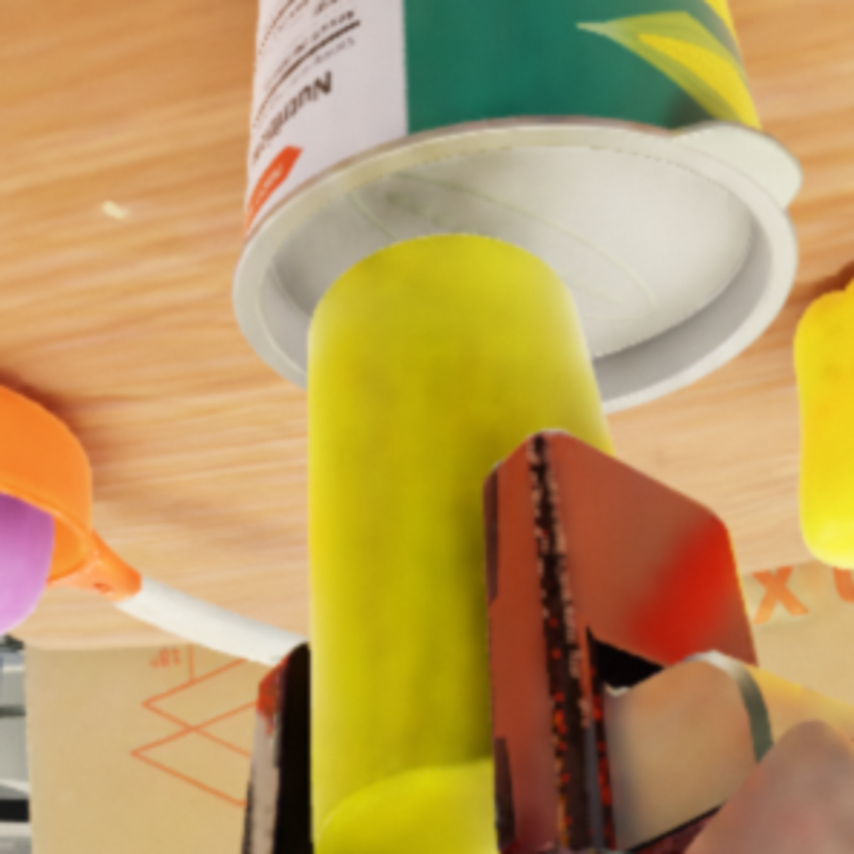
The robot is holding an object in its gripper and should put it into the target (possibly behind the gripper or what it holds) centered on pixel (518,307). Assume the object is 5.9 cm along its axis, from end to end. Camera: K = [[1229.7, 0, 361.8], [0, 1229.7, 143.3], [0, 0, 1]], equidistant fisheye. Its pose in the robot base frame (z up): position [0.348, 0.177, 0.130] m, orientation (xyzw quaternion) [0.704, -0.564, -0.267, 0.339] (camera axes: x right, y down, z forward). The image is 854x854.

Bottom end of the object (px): (444, 340)
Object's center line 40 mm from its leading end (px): (481, 645)
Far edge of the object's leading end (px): (455, 432)
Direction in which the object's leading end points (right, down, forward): [-0.03, -0.54, 0.84]
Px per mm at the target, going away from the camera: 4.4
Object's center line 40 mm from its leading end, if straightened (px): (459, 700)
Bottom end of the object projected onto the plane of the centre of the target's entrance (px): (441, 287)
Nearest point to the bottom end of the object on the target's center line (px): (522, 358)
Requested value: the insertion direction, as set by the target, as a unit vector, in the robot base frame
[0.00, 0.00, -1.00]
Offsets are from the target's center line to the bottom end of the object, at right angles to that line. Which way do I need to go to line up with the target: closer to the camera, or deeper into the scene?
Deeper into the scene.
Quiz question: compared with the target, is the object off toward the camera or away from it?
Toward it
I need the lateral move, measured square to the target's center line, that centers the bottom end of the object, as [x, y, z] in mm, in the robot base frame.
[-2.4, -9.9, 0.0]
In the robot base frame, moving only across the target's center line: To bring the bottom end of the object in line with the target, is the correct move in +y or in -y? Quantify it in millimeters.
-y, 9.9 mm
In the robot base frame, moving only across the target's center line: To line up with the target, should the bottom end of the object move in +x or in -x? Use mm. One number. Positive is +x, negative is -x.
-2.4
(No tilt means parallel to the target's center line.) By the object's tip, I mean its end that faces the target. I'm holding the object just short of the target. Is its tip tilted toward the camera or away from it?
Away from the camera.
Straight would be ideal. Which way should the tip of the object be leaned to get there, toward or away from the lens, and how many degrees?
Toward the lens, 18°
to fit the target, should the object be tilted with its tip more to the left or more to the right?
right
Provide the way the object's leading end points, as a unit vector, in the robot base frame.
[-0.31, -0.04, -0.95]
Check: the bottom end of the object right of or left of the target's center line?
Left
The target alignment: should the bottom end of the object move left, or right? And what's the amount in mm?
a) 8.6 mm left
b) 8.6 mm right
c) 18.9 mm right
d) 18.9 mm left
b
